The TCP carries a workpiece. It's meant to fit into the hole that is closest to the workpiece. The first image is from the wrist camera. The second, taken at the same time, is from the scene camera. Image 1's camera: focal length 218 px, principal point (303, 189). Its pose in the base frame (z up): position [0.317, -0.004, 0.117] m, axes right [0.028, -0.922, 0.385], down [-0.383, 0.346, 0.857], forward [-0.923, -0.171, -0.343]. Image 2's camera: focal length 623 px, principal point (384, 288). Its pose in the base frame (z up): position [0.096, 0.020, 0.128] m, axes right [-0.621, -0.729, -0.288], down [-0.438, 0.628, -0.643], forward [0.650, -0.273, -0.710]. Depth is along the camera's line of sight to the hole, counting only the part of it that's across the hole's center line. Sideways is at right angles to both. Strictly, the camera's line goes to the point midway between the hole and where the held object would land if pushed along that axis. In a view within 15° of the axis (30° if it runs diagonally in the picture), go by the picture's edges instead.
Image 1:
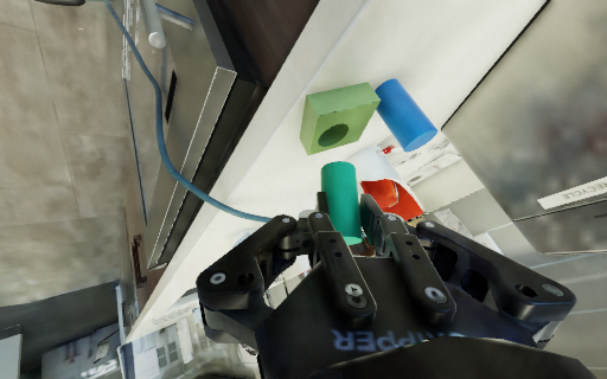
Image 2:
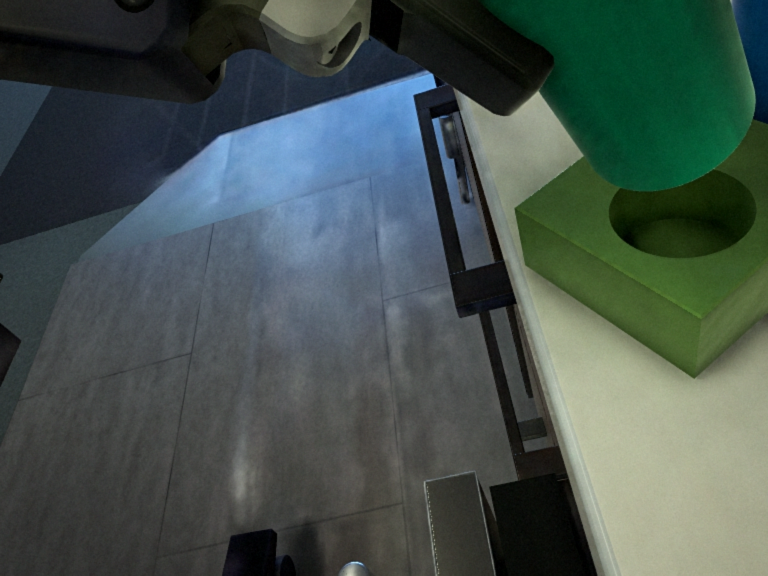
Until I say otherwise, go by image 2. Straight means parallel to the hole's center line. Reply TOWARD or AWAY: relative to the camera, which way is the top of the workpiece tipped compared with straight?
TOWARD
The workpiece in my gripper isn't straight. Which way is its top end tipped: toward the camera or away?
Toward the camera.
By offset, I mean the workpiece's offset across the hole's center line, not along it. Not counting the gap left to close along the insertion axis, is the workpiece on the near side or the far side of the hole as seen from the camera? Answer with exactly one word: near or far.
near
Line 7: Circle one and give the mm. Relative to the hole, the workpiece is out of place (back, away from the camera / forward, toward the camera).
Forward, toward the camera, 10.4 mm
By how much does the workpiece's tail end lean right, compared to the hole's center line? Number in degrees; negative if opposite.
-14.8
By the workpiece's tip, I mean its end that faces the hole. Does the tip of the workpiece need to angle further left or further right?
Further left
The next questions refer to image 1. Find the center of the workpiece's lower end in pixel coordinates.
(337, 170)
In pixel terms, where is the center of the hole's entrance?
(333, 135)
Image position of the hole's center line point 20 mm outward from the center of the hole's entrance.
(343, 153)
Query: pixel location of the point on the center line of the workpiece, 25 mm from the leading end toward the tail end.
(339, 197)
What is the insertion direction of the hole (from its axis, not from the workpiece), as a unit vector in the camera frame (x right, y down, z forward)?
[-0.39, -0.86, 0.34]
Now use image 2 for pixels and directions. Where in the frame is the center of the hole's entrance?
(679, 209)
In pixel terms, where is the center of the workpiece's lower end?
(664, 121)
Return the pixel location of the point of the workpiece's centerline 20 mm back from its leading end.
(631, 53)
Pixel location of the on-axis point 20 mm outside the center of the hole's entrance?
(684, 138)
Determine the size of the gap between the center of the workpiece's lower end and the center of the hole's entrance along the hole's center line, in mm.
32.0
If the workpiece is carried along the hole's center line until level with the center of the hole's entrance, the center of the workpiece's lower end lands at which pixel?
(659, 241)
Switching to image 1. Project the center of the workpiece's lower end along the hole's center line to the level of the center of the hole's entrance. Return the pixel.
(322, 141)
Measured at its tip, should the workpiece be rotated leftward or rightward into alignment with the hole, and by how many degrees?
Leftward, 20.5°
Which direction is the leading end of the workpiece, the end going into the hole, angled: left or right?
right
